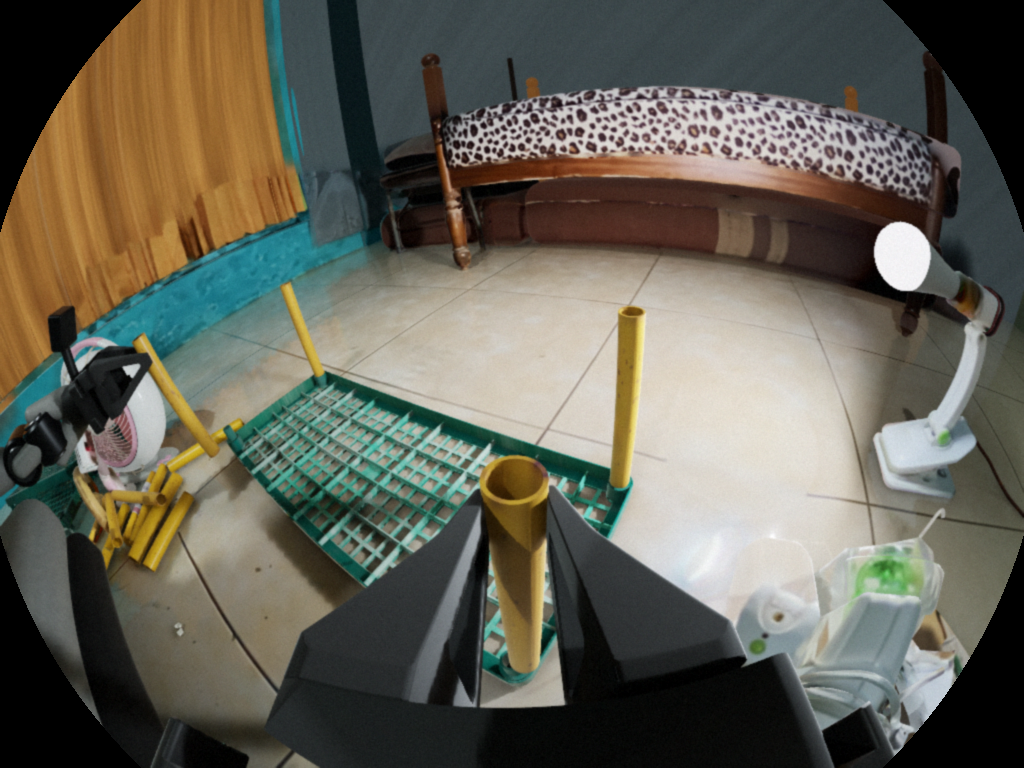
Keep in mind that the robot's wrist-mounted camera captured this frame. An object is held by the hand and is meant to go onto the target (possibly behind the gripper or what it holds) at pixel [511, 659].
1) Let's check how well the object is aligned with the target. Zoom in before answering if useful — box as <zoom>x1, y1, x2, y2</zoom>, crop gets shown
<zoom>470, 610, 570, 710</zoom>
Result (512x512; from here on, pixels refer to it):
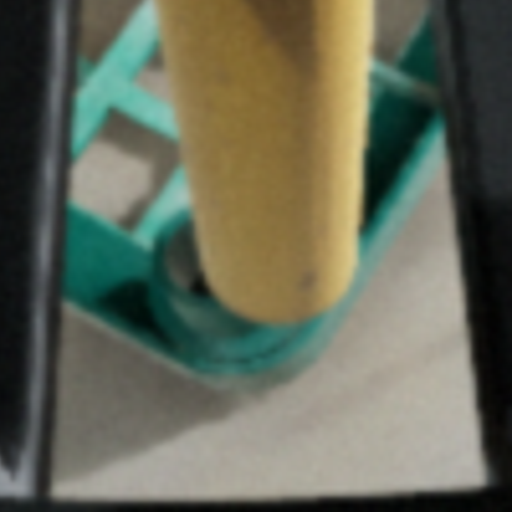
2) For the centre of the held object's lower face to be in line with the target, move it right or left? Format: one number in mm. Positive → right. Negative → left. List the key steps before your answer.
Leading end at [279, 257], target at [210, 255]
Gap along the axis ≈ 4.3 mm
Pushed straight on, it lands at [282, 263]
Its miss has a component of 72.0 px right
Scale that way ≈ 7.71 px/mm
Offset = 72.0 / 7.71 = 9.3 mm
So: -9.3
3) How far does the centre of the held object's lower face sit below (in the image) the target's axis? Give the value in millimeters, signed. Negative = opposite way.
1.6
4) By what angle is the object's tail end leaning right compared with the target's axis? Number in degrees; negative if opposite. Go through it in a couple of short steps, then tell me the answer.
Leading end at [279, 257]
50 mm back along its center line: [271, 135]
If it were straight, that would be at [234, 162]
The difference has a component of 37.6 px right
At about 9.47 px/mm, that's 37.6 / 9.47 = 4.0 mm
Its tail end leans asin(4.0 / 50) = 5° that way, so its leading end points left
So: 5
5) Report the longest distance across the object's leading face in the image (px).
154 px
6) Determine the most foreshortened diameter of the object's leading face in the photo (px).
134 px
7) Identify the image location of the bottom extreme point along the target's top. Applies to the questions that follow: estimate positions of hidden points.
[210, 309]
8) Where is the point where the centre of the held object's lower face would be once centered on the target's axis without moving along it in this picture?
[206, 248]
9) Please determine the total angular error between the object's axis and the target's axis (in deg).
6°
